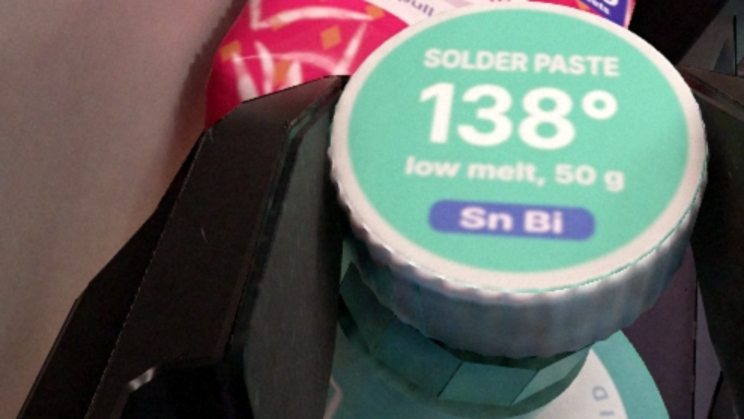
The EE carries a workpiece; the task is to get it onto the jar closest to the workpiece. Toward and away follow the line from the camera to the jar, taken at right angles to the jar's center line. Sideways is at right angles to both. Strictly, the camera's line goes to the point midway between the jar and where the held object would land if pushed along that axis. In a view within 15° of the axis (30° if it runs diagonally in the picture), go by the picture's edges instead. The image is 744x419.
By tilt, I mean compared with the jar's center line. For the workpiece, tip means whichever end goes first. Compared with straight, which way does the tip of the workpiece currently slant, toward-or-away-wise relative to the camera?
Away from the camera
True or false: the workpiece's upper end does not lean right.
true
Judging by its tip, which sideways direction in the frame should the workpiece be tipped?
Left
